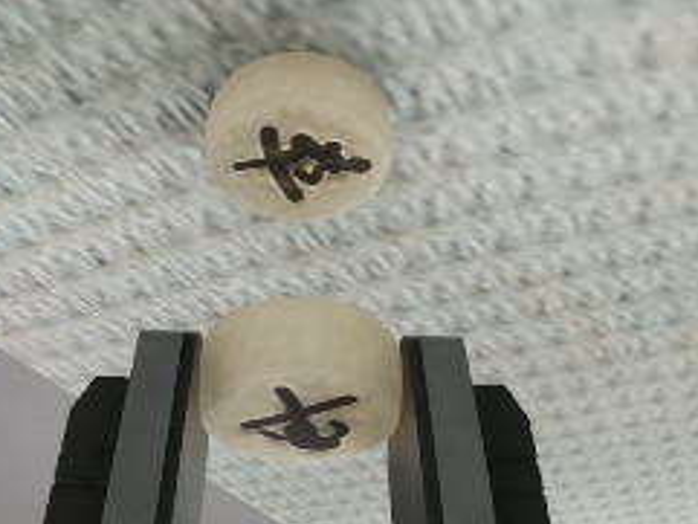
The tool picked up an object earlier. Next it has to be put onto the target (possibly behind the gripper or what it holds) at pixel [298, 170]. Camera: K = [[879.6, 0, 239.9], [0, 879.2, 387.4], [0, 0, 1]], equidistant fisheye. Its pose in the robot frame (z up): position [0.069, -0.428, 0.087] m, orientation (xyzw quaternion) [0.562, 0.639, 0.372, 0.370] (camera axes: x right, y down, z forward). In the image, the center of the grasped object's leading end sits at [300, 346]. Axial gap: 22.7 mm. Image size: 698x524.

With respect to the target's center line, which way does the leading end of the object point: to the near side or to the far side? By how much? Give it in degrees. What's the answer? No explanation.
1° to the far side
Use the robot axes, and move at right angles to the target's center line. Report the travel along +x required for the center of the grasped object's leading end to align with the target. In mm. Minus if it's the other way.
-6.2
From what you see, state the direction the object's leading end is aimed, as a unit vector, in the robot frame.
[0.02, -0.01, -1.00]
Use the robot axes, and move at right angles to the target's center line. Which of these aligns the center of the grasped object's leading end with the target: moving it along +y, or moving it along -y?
-y
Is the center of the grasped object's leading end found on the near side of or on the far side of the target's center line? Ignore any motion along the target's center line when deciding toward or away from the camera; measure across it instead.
Far side
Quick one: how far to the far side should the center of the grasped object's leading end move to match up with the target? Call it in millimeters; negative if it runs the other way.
-6.4
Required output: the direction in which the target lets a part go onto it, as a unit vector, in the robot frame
[0.00, 0.00, -1.00]
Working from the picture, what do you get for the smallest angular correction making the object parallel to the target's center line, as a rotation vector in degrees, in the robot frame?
[1, 1, 0]
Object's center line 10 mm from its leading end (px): [299, 419]
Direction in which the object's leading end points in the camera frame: [0.04, -0.88, 0.47]
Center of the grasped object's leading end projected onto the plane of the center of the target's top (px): [303, 200]
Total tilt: 1°
